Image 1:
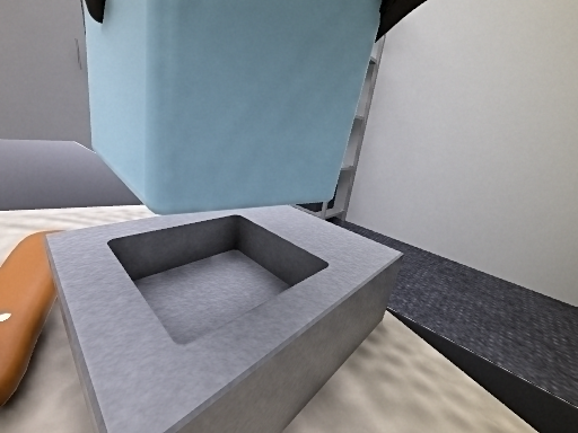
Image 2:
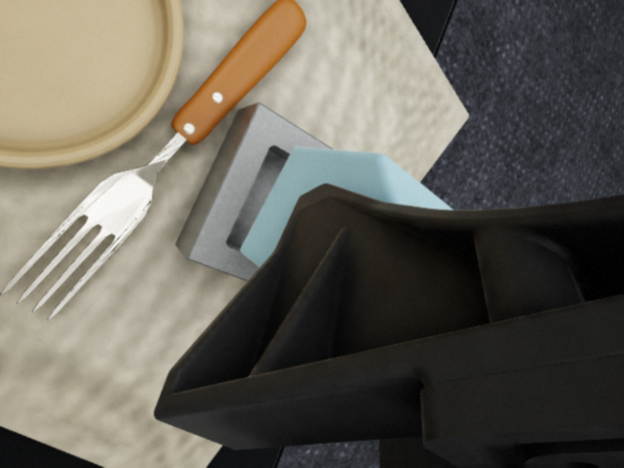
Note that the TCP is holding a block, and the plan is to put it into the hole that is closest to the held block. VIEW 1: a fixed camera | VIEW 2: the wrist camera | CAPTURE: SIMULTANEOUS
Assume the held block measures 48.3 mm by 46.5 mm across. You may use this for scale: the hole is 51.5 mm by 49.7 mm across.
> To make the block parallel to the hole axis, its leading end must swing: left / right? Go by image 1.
right
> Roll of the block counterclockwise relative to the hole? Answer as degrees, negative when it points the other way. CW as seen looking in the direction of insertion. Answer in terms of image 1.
-3
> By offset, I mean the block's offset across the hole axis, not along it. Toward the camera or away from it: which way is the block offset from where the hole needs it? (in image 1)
Toward
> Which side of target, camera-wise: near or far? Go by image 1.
Near.
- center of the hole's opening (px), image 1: [220, 252]
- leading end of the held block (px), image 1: [215, 178]
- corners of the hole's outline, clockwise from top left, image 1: [104, 240], [238, 213], [332, 264], [178, 349]
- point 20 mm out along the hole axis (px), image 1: [223, 192]
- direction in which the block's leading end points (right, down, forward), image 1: [-0.20, 0.93, 0.32]
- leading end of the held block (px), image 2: [308, 221]
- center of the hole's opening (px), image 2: [292, 215]
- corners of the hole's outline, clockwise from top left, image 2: [271, 143], [351, 189], [310, 280], [224, 245]
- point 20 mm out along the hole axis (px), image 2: [310, 221]
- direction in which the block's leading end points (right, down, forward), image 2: [-0.49, -0.23, 0.84]
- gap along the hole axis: 24.4 mm
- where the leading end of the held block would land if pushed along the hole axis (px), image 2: [286, 214]
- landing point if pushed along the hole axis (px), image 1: [213, 256]
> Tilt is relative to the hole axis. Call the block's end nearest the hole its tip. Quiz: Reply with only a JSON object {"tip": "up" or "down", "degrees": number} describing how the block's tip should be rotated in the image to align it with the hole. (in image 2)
{"tip": "down", "degrees": 3}
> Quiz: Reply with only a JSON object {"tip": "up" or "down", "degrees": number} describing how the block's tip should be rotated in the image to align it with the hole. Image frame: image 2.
{"tip": "down", "degrees": 3}
